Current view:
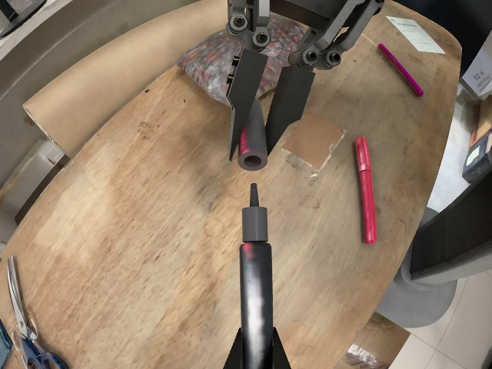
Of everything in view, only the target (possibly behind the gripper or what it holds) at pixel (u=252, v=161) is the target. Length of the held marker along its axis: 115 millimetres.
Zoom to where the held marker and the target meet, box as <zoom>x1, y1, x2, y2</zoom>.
<zoom>190, 130, 320, 260</zoom>
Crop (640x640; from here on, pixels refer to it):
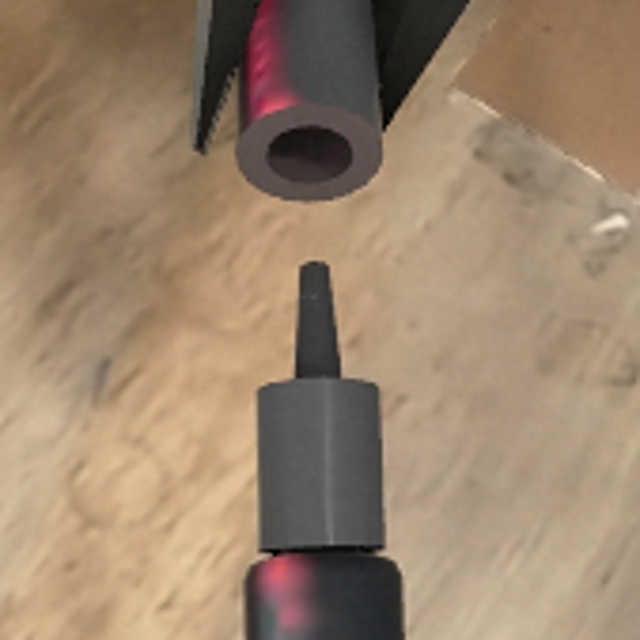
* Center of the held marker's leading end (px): [314, 264]
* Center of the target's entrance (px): [309, 155]
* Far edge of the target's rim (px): [310, 184]
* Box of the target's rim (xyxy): [266, 125, 353, 183]
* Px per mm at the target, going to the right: 9.7
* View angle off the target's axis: 48 degrees
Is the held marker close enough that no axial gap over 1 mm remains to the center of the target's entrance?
No
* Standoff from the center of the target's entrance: 14 mm
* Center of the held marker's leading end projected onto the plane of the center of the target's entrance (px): [311, 155]
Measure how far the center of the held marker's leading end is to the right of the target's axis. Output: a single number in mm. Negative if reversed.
0
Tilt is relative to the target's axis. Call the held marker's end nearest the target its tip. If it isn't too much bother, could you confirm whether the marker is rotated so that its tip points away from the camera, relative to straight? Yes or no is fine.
No
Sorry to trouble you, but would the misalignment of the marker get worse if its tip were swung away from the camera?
No
